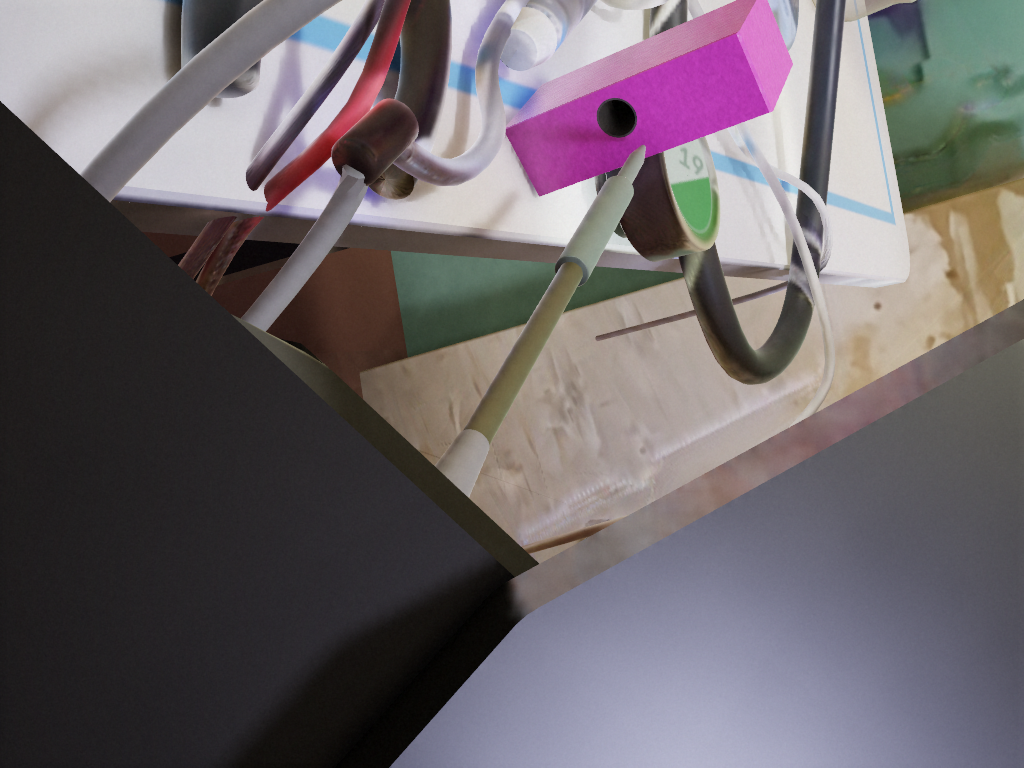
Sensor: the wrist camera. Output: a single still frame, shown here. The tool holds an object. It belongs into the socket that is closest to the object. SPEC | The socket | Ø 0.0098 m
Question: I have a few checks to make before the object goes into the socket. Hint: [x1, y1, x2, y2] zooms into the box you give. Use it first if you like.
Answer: [550, 60, 730, 240]
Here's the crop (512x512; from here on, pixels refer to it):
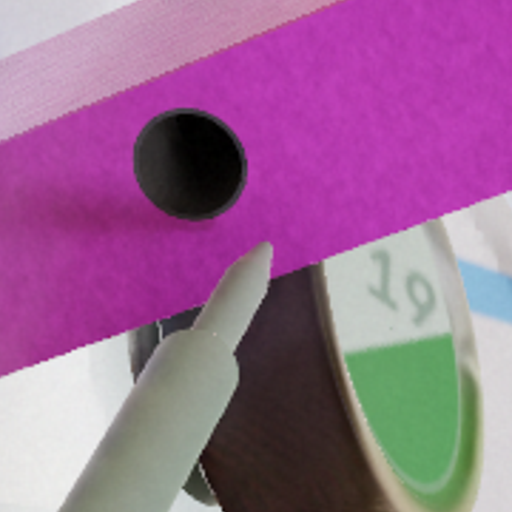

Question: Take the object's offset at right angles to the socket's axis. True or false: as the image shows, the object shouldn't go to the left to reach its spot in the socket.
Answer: False

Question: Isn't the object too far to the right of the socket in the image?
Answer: Yes

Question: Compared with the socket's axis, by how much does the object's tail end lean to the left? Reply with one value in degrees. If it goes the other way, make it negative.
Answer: -2

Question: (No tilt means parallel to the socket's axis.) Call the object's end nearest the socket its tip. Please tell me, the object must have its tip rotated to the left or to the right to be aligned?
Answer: To the right.

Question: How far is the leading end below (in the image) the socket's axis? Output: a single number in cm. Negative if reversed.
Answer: +0.39

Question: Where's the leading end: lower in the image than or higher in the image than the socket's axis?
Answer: Lower

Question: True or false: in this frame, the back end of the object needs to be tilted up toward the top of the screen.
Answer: False

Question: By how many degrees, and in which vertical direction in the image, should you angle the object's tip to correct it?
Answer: 3° up

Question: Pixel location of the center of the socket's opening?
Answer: (189, 164)

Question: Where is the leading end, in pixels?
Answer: (265, 247)

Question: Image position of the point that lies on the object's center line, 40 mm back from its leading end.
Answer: (157, 434)

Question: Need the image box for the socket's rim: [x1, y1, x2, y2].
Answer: [138, 113, 241, 215]

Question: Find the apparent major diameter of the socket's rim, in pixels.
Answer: 107 px

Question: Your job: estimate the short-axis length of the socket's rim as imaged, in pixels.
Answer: 97 px

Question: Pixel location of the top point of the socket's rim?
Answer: (193, 114)

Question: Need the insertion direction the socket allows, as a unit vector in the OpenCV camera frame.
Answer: [0.34, -0.58, 0.74]

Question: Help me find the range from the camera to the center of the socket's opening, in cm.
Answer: 29.3 cm

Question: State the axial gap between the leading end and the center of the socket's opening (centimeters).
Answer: 0.63 cm

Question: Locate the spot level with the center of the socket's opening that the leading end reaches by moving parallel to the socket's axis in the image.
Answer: (282, 219)

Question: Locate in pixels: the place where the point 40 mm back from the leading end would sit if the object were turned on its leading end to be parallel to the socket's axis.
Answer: (138, 456)
